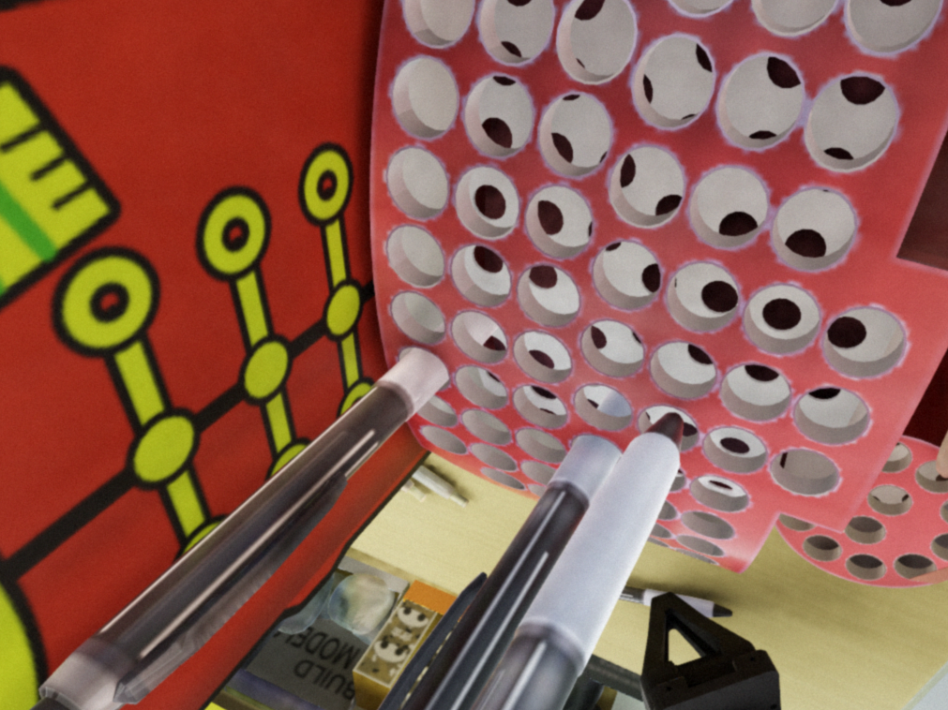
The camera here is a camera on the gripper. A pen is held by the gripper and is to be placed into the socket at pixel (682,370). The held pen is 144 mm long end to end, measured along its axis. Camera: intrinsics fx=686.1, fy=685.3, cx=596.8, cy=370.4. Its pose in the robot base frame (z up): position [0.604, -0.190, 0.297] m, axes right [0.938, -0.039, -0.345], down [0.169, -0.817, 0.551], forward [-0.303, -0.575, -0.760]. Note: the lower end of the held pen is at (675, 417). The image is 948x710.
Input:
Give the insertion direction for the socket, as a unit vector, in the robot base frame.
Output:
[0.00, 0.00, -1.00]
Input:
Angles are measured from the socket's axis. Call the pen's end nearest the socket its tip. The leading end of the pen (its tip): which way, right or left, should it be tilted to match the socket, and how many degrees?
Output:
Left, 3°
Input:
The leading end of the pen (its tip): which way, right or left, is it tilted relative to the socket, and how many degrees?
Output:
Right, 3°
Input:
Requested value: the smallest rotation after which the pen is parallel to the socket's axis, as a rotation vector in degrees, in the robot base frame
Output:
[3, 2, 0]
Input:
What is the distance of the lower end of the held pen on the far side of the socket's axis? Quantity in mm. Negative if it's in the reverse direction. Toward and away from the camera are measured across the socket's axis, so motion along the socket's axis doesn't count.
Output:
+9.9
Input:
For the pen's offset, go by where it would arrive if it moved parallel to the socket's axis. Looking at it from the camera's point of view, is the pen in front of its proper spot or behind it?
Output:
behind
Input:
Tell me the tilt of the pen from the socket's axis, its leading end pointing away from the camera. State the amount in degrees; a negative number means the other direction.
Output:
+2
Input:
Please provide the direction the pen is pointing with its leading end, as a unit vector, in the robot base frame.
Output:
[0.04, -0.06, -1.00]
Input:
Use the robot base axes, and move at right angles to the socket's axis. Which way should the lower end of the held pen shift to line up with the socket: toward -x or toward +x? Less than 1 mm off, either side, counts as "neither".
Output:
neither
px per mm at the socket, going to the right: 5.2
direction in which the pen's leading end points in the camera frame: [0.38, -0.50, 0.78]
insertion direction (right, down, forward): [0.35, -0.55, 0.76]
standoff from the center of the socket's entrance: 2.2 mm
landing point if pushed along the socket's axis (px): (678, 410)
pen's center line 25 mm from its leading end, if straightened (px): (638, 504)
